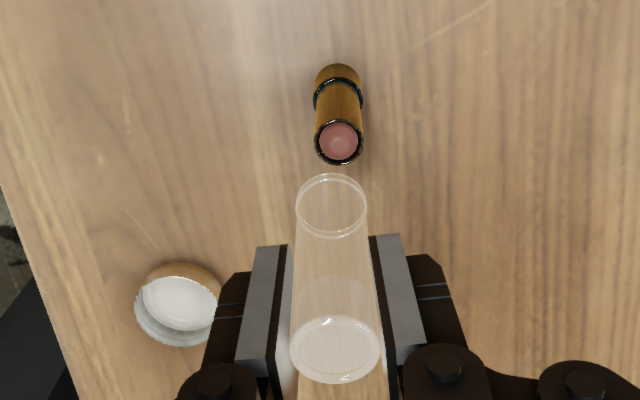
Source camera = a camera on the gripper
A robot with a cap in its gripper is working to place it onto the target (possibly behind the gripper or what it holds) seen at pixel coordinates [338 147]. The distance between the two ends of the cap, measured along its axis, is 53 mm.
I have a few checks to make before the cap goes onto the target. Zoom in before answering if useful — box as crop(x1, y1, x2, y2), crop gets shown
crop(240, 90, 440, 290)
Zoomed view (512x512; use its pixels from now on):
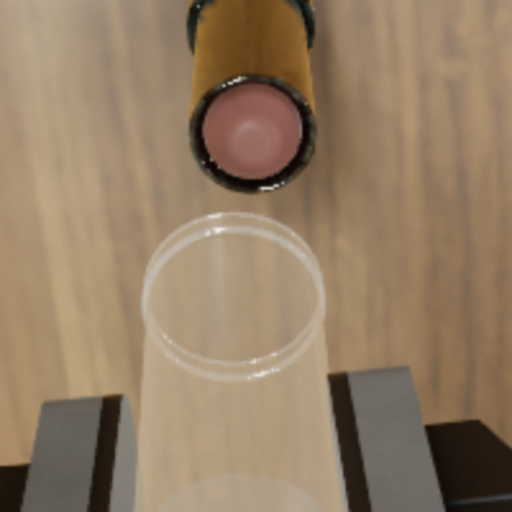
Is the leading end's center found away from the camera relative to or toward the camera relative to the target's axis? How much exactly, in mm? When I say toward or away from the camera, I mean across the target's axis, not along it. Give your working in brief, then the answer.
Leading end at (233, 289), target at (252, 146)
Gap along the axis ≈ 27.5 mm
Pushed straight on, it lands at (234, 181)
Its miss has a component of 34.7 px away from the camera
Scale that way ≈ 8.01 px/mm
Offset = 34.7 / 8.01 = 4.3 mm
Answer: away, 4.3 mm
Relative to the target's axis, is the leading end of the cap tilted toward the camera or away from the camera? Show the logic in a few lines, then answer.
If it were straight, the cap would be seen about 27° from end-on
It's seen about 32° from end-on
Its tail end leans 32 - 27 = 5° away from the camera, so its leading end points toward the camera
Answer: toward
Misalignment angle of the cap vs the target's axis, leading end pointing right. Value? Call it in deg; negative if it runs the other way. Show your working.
Leading end at (233, 289)
30 mm back along its center line: (238, 477)
If it were straight, that would be at (231, 454)
The difference has a component of 6.2 px right
At about 11.9 px/mm, that's 6.2 / 11.9 = 0.5 mm
Its tail end leans asin(0.5 / 30) = 1° that way, so its leading end points left
Answer: -1
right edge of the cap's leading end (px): (323, 288)
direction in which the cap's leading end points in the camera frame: [0.00, -0.52, 0.85]
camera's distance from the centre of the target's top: 18.2 cm
